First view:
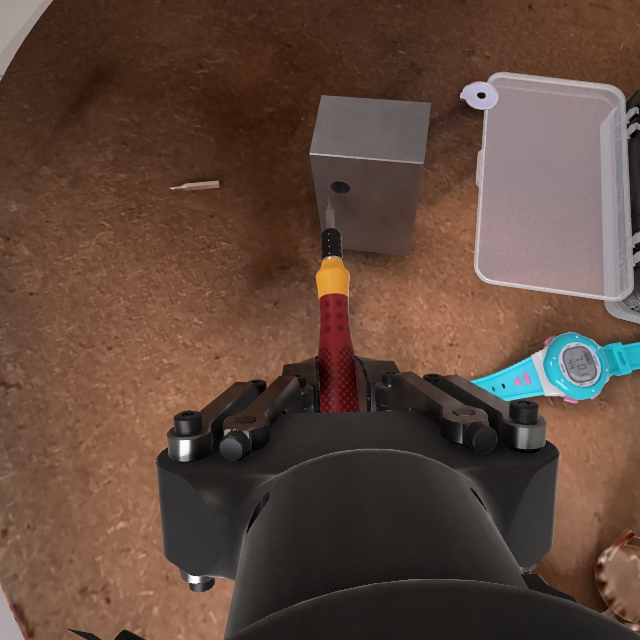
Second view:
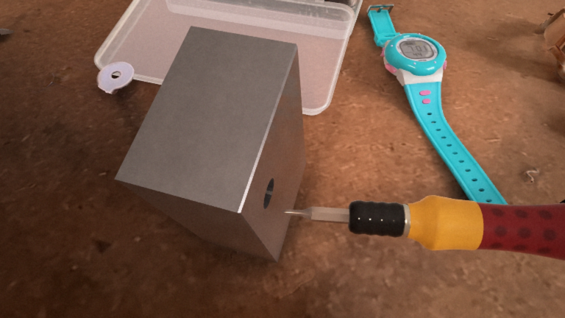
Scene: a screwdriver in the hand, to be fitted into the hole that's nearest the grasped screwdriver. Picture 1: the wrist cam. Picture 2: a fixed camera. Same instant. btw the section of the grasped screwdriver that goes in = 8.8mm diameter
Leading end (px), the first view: (329, 195)
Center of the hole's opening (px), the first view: (340, 187)
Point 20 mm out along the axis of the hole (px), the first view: (334, 222)
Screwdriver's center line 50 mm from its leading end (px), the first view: (333, 289)
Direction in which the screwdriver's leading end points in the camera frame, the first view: [-0.03, -0.94, 0.35]
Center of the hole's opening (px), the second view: (268, 193)
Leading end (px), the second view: (281, 211)
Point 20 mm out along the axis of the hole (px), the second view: (332, 209)
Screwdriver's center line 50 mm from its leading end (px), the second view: (454, 223)
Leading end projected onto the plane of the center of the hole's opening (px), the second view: (264, 207)
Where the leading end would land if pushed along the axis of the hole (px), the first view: (331, 186)
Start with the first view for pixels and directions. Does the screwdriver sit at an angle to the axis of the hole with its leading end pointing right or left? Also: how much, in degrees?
Left, 11.2°
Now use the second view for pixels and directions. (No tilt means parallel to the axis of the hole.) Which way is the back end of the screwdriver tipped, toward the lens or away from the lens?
Away from the lens
